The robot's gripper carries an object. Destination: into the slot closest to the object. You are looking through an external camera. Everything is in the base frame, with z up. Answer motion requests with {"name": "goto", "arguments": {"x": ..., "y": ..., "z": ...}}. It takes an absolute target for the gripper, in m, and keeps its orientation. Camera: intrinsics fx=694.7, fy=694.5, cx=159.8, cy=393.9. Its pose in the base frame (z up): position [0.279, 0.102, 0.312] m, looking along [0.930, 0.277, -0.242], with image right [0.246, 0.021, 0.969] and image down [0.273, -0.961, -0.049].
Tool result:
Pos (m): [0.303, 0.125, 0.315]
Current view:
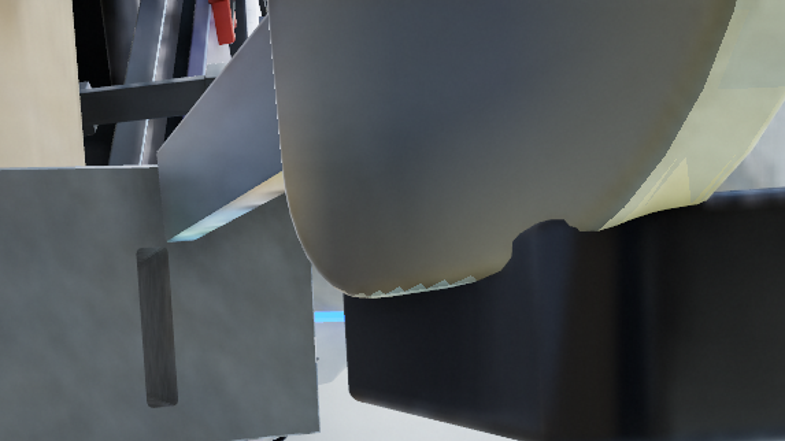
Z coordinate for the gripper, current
0.315 m
